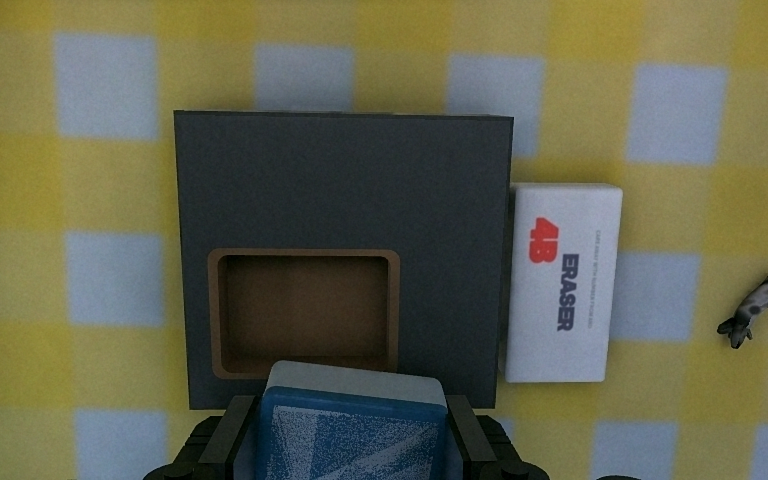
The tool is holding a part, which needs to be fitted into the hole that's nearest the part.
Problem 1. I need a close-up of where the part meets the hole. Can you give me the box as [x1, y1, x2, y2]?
[190, 40, 630, 480]
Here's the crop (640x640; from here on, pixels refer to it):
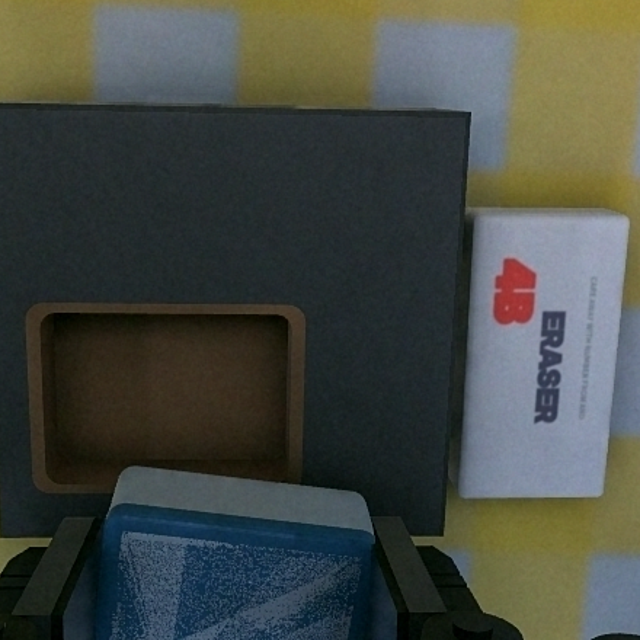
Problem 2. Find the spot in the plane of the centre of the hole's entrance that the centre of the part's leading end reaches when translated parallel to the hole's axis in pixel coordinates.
[233, 536]
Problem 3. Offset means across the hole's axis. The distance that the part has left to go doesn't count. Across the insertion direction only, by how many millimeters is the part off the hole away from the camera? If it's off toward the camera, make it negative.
+25 mm
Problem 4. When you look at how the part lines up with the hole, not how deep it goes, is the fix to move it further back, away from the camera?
No
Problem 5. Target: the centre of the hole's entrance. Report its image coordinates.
[167, 400]
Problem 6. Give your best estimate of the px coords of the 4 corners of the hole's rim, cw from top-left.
[39, 312], [292, 314], [288, 484], [46, 484]
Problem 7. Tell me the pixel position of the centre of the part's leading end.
[233, 553]
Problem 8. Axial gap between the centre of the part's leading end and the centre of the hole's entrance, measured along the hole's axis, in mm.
6 mm
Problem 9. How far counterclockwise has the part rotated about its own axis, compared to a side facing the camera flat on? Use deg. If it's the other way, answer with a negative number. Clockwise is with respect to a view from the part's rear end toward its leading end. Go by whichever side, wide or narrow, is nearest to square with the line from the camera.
-7
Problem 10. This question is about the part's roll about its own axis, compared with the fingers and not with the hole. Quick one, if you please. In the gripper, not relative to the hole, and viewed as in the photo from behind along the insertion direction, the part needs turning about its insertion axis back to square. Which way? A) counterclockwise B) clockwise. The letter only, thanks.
A
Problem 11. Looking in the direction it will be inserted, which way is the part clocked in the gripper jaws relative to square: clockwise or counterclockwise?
Clockwise
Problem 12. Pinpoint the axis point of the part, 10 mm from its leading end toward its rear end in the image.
[233, 585]
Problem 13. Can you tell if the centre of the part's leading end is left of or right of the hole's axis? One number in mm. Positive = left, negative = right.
-14
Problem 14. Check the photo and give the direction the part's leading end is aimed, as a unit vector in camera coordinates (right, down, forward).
[-0.04, -0.25, 0.97]
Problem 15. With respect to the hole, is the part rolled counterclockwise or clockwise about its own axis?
clockwise
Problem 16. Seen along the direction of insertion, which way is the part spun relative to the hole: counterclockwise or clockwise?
It's spun clockwise.
